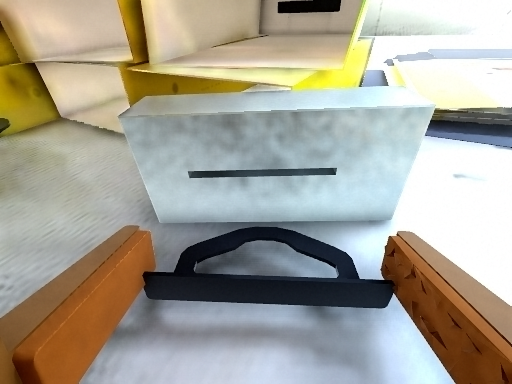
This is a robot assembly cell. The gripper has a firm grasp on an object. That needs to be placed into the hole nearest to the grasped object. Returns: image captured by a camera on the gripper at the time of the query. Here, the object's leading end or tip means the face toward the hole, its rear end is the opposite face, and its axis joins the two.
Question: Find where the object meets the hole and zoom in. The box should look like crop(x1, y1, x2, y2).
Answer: crop(150, 90, 430, 370)
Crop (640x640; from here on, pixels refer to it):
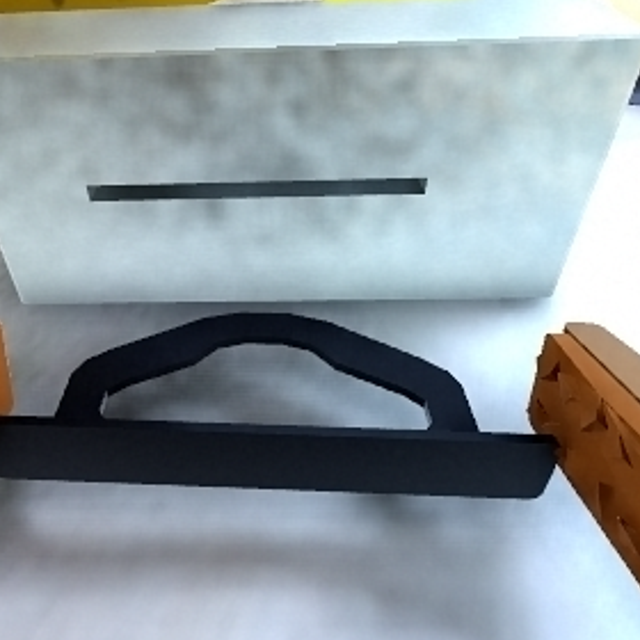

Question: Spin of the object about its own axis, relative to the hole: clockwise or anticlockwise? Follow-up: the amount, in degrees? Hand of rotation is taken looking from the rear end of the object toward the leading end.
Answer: Clockwise, 2°

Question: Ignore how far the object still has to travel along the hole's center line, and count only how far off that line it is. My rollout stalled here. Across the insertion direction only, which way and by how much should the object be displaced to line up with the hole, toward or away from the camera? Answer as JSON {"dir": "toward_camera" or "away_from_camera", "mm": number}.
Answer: {"dir": "toward_camera", "mm": 14}

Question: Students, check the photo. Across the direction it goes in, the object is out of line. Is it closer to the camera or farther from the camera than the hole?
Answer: Farther

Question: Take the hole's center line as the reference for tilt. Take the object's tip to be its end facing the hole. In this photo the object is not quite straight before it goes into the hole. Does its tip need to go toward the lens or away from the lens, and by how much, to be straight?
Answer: Toward the lens, 5°

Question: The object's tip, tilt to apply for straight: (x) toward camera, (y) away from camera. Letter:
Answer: x
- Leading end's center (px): [265, 316]
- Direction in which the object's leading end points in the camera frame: [0.05, -0.53, 0.85]
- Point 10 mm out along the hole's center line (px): [252, 228]
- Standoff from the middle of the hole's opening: 13 mm
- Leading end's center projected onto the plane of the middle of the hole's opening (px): [265, 261]
